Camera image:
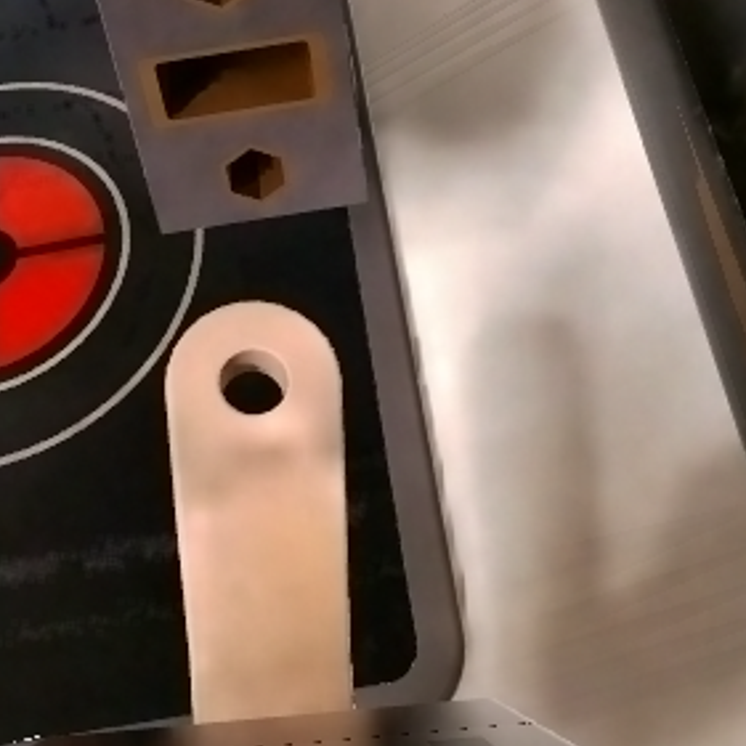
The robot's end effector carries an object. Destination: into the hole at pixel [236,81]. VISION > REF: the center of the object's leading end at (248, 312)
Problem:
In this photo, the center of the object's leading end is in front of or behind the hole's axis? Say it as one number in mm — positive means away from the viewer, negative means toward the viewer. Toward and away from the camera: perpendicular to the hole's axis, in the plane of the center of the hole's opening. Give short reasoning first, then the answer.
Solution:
Leading end at (248, 312), hole at (236, 81)
Gap along the axis ≈ 32.8 mm
Pushed straight in, it lands at (239, 155)
Its miss has a component of 74.6 px away from the viewer
Scale that way ≈ 6.28 px/mm
Offset = 74.6 / 6.28 = 11.9 mm
Answer: 11.9
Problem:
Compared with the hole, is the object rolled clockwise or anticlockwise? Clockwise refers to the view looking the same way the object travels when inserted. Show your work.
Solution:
Across its leading end, its midline runs from (203, 314) to (293, 310)
Matched to the hole, that would run from (204, 317) to (293, 307)
So it's rolled about 9° clockwise
Answer: clockwise
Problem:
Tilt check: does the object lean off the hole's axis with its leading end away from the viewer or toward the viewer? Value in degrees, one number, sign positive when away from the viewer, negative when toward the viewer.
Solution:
-27
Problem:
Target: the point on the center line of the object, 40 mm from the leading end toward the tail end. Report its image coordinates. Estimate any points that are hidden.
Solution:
(270, 669)
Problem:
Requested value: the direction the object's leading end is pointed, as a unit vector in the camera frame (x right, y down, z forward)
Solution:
[-0.09, -0.91, 0.40]
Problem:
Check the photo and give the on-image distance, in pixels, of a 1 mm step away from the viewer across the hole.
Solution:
6.6
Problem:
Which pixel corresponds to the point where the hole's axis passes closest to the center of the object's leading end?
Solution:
(245, 232)
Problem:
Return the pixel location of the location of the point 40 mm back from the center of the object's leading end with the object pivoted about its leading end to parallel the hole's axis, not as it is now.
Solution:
(265, 601)
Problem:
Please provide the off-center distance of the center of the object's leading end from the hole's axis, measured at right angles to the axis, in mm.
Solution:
11.9 mm
